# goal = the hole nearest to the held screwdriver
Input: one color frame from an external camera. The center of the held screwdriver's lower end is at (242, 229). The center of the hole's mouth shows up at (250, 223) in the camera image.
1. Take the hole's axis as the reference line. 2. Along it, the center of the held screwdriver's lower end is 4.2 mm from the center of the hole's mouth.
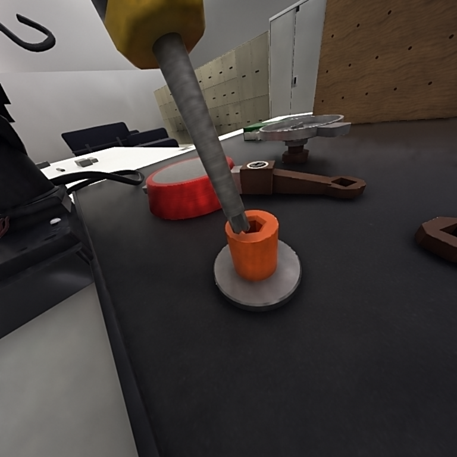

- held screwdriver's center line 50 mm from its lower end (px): (191, 104)
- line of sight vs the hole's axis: 53 degrees
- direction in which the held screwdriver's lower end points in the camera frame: [0.36, 0.80, 0.47]
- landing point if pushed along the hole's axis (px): (243, 236)
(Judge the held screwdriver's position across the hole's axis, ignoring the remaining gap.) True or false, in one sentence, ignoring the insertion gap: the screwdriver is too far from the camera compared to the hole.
False, it is not too far from the camera.
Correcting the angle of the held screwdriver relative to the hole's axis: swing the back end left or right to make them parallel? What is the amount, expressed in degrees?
right, 12 degrees
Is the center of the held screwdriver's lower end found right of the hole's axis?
no
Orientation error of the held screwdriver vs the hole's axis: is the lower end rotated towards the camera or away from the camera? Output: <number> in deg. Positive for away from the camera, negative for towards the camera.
-6
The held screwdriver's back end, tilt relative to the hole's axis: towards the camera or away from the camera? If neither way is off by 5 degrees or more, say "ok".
away
